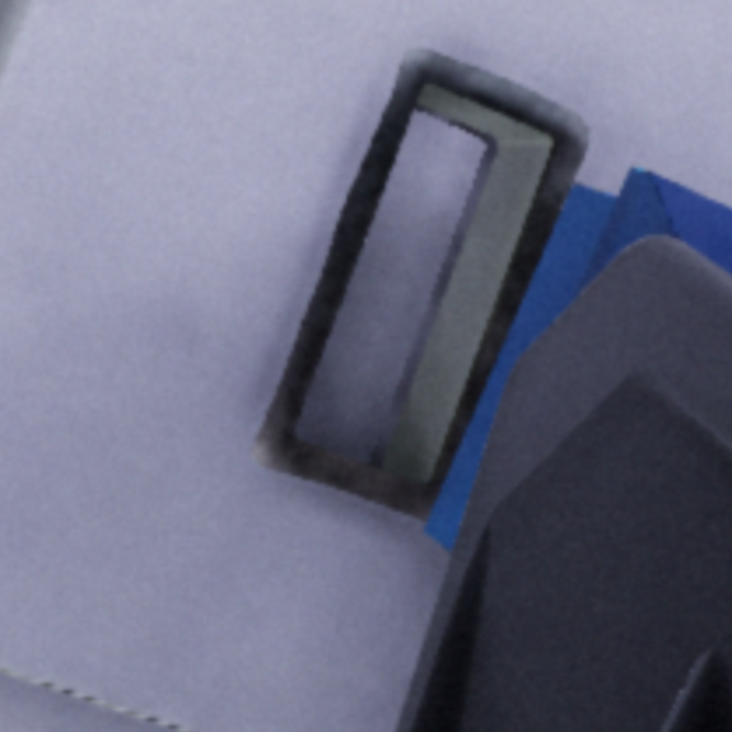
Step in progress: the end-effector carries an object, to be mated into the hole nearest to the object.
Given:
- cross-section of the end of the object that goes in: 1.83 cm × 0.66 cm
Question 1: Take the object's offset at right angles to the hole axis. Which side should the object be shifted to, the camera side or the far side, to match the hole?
The camera side, 1.2 mm.
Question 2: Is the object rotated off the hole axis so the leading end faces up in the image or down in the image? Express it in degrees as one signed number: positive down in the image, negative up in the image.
-7
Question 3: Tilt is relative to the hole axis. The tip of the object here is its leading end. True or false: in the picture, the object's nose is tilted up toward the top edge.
True
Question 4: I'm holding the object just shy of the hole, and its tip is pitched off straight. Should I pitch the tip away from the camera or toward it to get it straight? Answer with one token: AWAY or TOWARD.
TOWARD
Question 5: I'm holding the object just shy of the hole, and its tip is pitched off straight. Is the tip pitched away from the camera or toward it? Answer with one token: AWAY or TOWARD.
AWAY
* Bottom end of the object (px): (557, 380)
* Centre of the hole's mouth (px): (428, 283)
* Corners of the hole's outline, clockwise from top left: (423, 76), (561, 136), (433, 491), (289, 438)
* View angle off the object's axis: 22°
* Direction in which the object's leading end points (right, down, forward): [-0.38, -0.09, 0.92]
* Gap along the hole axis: 0.0156 m
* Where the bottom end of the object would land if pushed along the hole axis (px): (441, 366)
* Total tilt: 8°
